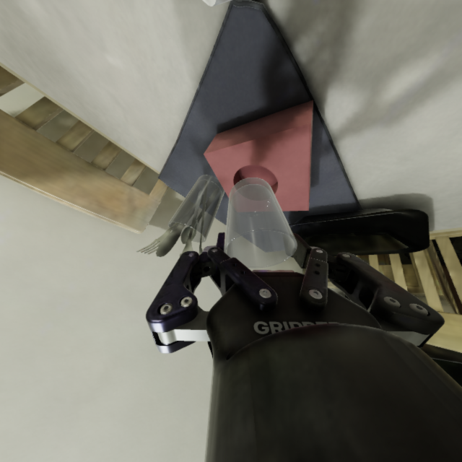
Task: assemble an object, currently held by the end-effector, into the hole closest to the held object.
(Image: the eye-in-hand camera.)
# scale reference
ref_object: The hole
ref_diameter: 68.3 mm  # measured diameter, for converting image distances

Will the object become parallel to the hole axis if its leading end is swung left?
No
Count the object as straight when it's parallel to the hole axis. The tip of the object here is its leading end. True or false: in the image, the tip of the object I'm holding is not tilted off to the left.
False
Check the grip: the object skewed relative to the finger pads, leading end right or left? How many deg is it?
0°
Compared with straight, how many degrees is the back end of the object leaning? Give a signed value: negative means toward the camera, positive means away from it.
-15°
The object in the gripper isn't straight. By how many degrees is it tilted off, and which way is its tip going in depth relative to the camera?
15°, tip away from the camera
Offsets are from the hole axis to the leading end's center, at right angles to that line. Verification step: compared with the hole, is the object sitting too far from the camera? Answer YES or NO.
YES
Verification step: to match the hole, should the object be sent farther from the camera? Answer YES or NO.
NO
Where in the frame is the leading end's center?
(250, 196)
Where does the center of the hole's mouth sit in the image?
(254, 185)
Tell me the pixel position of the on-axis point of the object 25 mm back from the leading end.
(252, 207)
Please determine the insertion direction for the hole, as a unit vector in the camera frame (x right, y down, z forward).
[0.30, -0.84, 0.44]
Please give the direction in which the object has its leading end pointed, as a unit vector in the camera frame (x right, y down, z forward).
[-0.01, -0.76, 0.64]
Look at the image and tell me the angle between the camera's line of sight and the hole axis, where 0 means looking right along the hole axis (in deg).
44
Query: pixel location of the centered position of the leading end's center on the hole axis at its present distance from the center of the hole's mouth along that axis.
(251, 194)
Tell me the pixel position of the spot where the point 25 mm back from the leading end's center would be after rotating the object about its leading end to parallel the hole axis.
(246, 209)
